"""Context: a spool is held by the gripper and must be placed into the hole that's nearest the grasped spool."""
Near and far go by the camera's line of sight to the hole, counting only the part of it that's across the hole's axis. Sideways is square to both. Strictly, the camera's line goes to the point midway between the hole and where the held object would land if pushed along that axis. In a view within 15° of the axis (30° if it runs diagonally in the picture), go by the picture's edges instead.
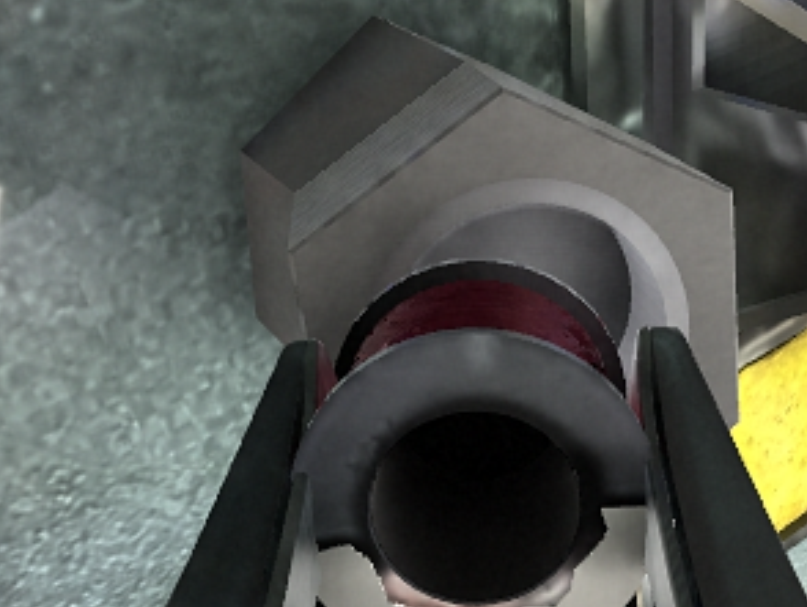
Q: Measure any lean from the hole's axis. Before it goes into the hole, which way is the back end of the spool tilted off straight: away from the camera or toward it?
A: The back end is tilted 4° toward the camera.
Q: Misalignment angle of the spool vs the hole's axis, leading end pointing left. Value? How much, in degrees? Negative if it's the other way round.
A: -7
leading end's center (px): (479, 400)
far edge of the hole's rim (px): (579, 460)
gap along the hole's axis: 9.4 mm
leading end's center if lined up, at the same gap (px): (544, 373)
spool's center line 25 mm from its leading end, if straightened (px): (518, 510)
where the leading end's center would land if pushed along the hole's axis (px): (468, 370)
